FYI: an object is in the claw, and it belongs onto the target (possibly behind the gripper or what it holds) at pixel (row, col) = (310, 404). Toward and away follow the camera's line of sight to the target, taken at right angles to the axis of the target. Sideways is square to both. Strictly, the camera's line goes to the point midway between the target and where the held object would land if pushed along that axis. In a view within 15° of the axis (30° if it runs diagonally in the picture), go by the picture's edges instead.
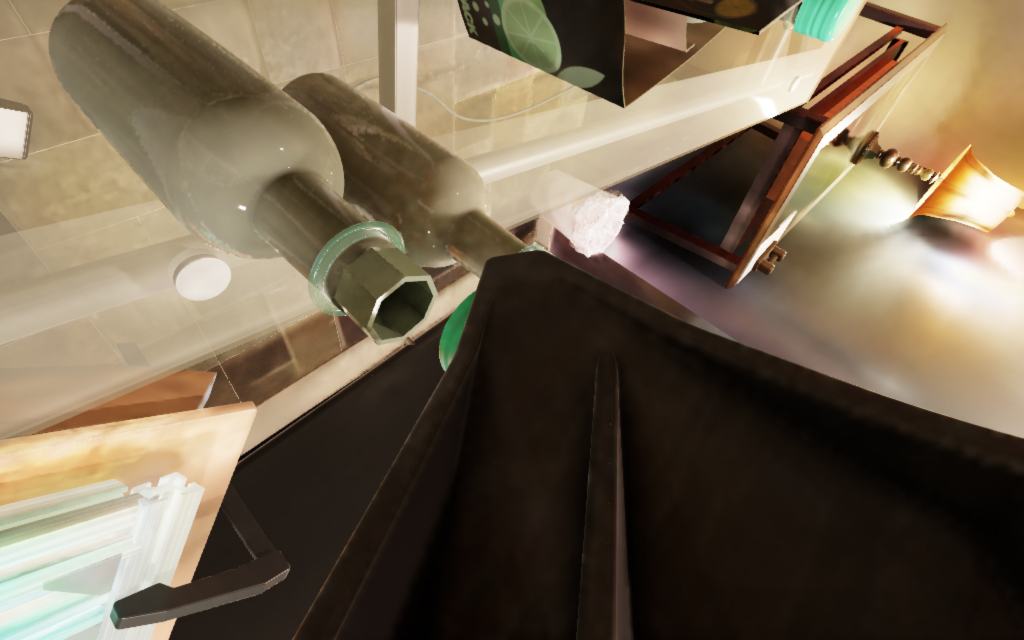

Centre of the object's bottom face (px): (491, 333)
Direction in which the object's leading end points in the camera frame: [-0.58, -0.48, 0.66]
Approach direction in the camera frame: [-0.71, -0.57, 0.41]
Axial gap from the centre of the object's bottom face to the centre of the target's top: 20.7 mm
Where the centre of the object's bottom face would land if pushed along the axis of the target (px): (429, 280)

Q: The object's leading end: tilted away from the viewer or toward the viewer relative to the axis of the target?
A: Away
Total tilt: 17 degrees
